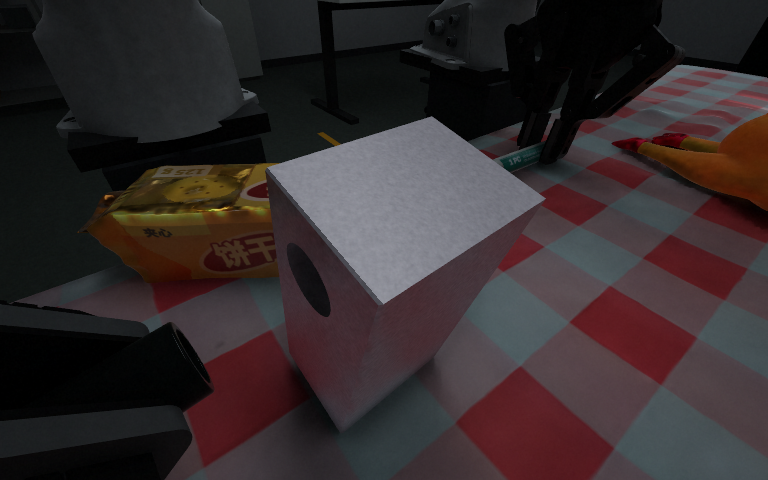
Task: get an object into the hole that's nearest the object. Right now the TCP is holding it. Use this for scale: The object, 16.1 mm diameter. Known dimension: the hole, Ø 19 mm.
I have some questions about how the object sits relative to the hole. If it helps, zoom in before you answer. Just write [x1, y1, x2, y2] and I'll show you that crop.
[60, 140, 400, 480]
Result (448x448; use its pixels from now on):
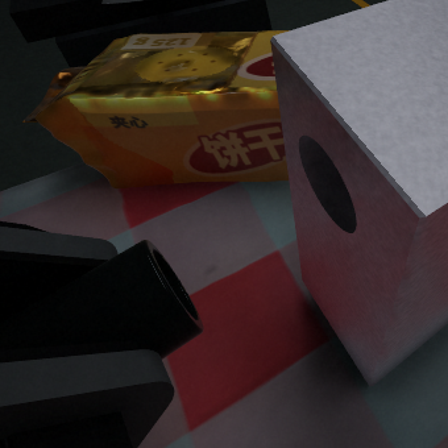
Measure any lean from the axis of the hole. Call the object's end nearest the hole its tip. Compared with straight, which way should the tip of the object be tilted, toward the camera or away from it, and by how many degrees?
Away from the camera, 2°
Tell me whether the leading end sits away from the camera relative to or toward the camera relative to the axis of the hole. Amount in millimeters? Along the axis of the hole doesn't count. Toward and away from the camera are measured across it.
away, 1.4 mm
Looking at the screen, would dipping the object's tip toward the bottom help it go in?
Yes
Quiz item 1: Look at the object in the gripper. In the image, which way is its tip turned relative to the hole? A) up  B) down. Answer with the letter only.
A
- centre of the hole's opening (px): (326, 185)
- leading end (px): (176, 284)
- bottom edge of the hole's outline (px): (351, 233)
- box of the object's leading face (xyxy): [145, 238, 205, 331]
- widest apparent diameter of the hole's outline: 109 px
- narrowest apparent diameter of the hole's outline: 31 px
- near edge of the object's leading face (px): (170, 288)
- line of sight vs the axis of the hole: 74°
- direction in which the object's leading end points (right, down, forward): [0.75, -0.47, 0.47]
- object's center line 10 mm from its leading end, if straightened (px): (99, 326)
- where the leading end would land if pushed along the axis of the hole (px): (331, 199)
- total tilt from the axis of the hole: 4°
